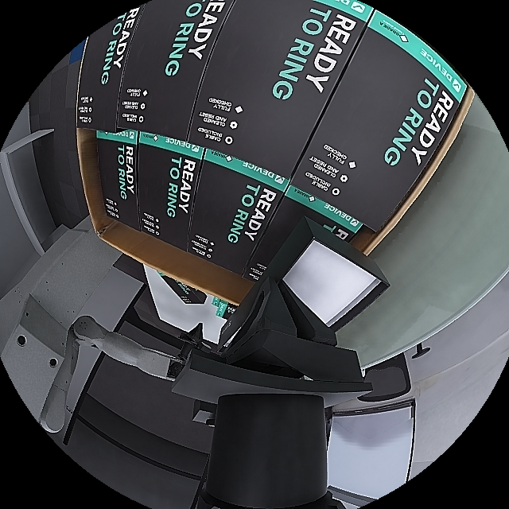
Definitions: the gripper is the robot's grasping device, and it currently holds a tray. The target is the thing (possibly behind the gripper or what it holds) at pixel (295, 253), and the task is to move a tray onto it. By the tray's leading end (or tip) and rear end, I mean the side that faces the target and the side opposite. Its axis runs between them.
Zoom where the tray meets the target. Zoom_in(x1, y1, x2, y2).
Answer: zoom_in(130, 30, 430, 330)
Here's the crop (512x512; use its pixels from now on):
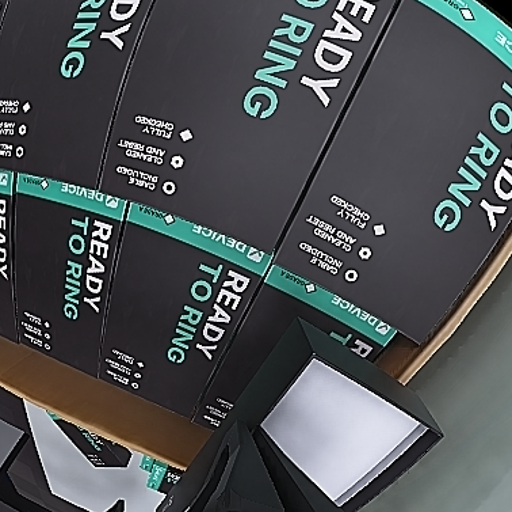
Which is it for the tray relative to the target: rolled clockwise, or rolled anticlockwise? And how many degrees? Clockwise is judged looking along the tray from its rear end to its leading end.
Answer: 6° clockwise
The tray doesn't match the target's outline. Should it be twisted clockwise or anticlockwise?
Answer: anticlockwise
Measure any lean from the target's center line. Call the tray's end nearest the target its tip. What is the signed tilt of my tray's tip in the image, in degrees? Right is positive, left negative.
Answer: -11°
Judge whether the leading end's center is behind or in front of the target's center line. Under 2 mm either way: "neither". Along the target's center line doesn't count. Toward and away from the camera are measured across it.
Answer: Behind
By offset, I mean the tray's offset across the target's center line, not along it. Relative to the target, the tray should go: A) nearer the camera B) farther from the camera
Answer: A
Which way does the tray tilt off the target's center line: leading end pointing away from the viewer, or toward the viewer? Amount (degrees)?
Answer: 7° away
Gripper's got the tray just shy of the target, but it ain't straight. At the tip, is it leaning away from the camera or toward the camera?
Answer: Away
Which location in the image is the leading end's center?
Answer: (272, 465)
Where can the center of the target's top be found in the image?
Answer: (282, 380)
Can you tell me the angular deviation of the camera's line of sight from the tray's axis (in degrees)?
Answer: 49
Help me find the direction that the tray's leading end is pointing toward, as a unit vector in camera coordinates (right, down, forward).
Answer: [0.05, -0.56, 0.83]
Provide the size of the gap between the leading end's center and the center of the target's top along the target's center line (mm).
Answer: 80.4
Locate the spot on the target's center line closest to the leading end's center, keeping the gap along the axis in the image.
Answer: (272, 459)
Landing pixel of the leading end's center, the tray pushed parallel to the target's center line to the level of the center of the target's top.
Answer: (281, 387)
